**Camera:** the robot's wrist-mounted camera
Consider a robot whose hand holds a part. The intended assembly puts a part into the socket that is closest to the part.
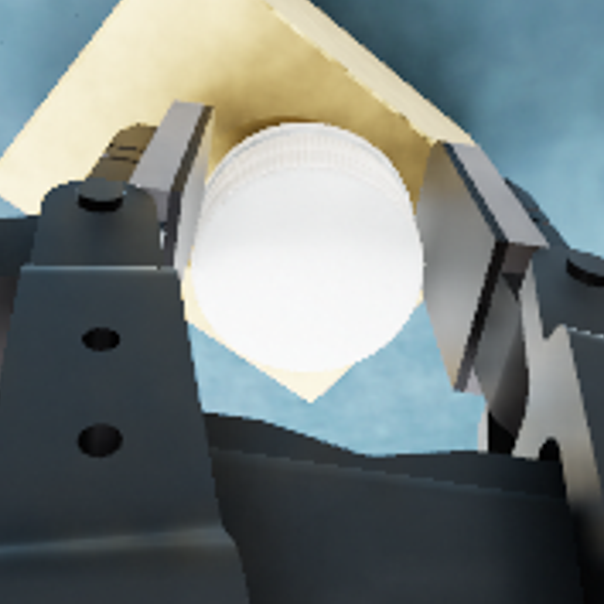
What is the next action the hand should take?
Swing the part's back end 5° further from the camera, pivoting on its leading end. Shift the part 3 mm to the left and 1 mm further from the camera. Then guide it straight in.
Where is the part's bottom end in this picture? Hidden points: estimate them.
(304, 223)
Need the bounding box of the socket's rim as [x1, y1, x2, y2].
[172, 116, 397, 315]
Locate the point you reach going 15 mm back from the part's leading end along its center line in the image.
(306, 263)
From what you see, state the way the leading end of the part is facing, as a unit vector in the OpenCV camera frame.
[0.02, -0.29, 0.96]
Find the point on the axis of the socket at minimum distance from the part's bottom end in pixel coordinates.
(285, 231)
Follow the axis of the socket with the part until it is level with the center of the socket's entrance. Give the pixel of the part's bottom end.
(303, 214)
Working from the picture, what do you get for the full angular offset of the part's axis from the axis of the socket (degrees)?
5°
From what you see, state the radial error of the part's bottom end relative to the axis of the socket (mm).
4 mm
